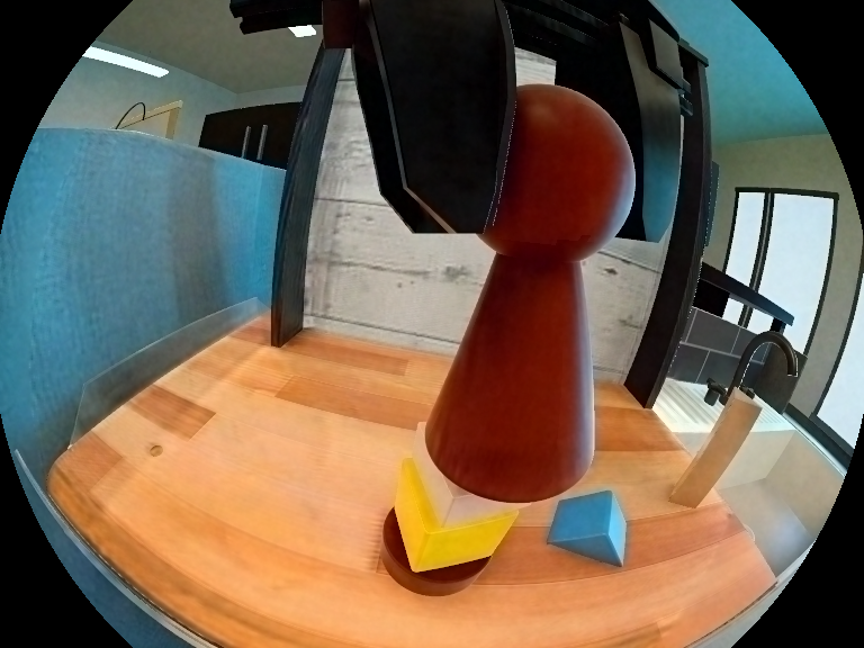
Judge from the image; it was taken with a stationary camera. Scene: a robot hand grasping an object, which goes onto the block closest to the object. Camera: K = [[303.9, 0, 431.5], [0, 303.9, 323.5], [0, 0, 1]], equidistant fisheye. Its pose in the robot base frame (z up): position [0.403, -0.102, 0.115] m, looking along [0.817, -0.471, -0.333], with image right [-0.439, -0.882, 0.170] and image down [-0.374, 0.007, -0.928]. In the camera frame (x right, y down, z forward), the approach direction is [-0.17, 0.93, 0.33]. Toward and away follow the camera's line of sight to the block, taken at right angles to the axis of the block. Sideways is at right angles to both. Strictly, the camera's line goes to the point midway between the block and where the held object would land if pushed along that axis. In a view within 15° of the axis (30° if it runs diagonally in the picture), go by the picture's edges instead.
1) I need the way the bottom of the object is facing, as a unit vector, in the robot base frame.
[-0.05, -0.16, -0.99]
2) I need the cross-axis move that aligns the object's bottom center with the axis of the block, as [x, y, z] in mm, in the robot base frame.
[8.8, -1.5, 0.0]
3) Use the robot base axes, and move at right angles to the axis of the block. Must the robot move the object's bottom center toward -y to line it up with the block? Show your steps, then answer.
Move to the right ≈ -5.7 mm, along [-0.76, -0.65, 0.00]
Move away from the viewer ≈ 6.8 mm, along [0.65, -0.76, 0.00]
y: -5.7 × -0.65 + 6.8 × -0.76 = -1.5 mm
Answer: yes
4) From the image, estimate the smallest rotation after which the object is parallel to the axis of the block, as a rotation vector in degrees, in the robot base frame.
[9, -3, 0]
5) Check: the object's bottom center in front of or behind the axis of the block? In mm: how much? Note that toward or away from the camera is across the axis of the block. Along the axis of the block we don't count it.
6.8 mm in front
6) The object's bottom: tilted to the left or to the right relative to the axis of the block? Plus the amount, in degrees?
8° right
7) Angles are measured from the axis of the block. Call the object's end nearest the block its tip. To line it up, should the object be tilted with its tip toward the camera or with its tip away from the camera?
Tilt it 5° with its tip toward the camera.
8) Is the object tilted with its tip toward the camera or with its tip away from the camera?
It's tilted 5° with its tip away from the camera.
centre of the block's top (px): [481, 448]
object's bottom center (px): [510, 437]
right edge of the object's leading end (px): [591, 452]
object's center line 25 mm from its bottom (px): [527, 338]
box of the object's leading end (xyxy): [425, 390, 591, 506]
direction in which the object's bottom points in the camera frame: [-0.01, 0.93, 0.36]
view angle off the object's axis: 49°
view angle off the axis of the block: 50°
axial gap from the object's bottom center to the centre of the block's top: 11.9 mm
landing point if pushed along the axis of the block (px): [495, 471]
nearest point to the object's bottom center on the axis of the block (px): [493, 414]
